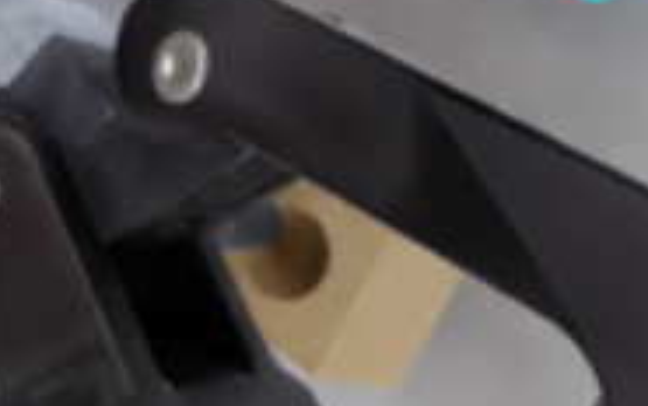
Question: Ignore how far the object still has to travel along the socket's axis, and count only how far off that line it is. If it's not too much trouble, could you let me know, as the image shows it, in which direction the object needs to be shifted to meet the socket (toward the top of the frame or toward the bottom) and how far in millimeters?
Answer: Toward the bottom of the frame, 4.1 mm

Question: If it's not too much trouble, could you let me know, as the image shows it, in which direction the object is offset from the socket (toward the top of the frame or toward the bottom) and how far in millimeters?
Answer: Toward the top of the frame, 4.1 mm

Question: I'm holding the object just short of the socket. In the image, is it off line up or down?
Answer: up

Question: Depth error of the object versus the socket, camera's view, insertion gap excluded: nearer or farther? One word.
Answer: farther

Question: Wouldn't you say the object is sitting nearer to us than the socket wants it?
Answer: No
